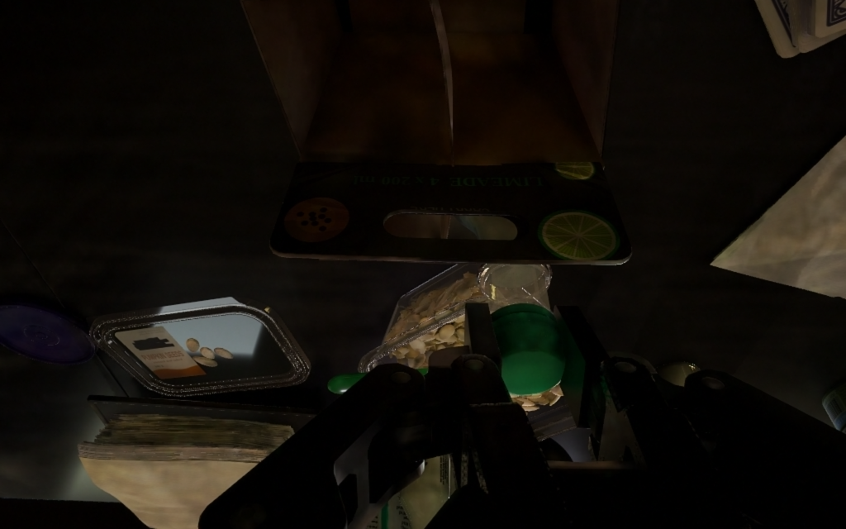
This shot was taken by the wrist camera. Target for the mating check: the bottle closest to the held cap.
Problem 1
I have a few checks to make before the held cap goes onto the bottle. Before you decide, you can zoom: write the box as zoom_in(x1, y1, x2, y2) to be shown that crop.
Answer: zoom_in(450, 290, 590, 430)
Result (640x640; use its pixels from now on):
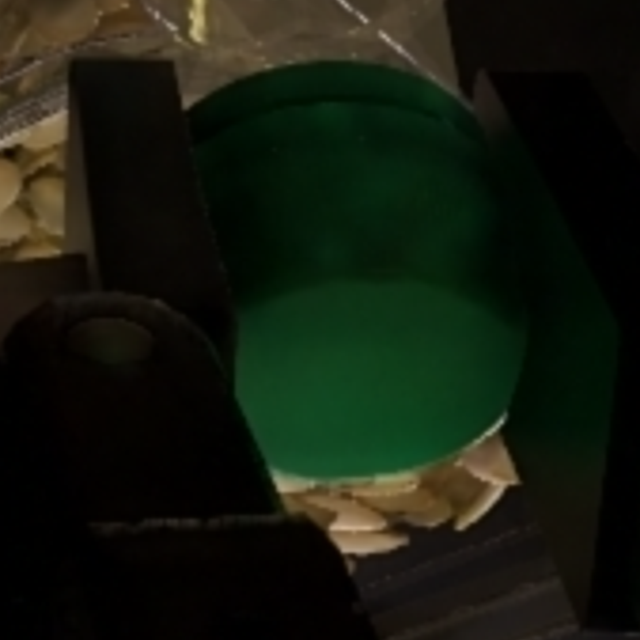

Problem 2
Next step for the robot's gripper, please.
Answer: Swing the held cap's tail end 3° away from the viewer, pivoting on its leading end. Move the held cap 0.0019 m toward the viewer. Then guide it straight on.

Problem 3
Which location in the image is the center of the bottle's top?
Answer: (313, 112)

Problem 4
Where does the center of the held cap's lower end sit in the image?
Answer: (316, 177)

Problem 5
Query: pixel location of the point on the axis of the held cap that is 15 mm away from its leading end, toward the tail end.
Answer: (342, 345)

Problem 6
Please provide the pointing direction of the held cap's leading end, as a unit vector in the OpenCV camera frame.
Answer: [0.02, -0.67, 0.74]

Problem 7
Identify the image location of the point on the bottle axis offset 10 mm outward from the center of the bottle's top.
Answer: (328, 223)

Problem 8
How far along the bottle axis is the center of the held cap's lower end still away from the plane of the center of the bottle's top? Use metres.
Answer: 0.0045 m

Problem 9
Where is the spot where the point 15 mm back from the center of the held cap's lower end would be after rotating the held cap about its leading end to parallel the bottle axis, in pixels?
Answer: (338, 353)

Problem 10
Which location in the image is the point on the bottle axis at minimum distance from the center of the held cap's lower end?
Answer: (320, 161)
